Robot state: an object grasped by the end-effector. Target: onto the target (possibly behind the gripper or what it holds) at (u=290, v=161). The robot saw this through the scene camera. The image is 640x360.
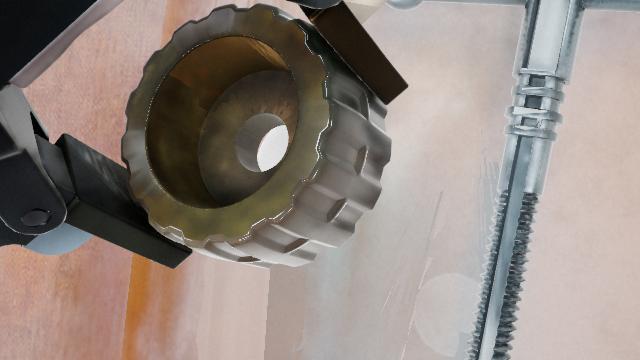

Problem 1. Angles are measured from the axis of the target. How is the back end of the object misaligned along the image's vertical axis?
Tilted up

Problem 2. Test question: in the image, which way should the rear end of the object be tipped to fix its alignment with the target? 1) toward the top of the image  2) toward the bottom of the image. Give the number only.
2

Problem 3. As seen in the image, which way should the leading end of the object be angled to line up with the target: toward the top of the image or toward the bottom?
top

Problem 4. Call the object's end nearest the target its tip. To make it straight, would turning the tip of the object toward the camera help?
No

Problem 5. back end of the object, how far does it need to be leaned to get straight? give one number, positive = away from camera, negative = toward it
-3°

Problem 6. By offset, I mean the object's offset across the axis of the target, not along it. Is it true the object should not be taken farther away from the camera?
No

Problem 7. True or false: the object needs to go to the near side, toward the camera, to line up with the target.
False

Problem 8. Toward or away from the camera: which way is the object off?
Toward the camera

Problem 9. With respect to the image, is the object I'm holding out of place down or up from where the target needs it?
up

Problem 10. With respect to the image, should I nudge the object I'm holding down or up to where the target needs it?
down

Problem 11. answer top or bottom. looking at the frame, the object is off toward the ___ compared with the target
top
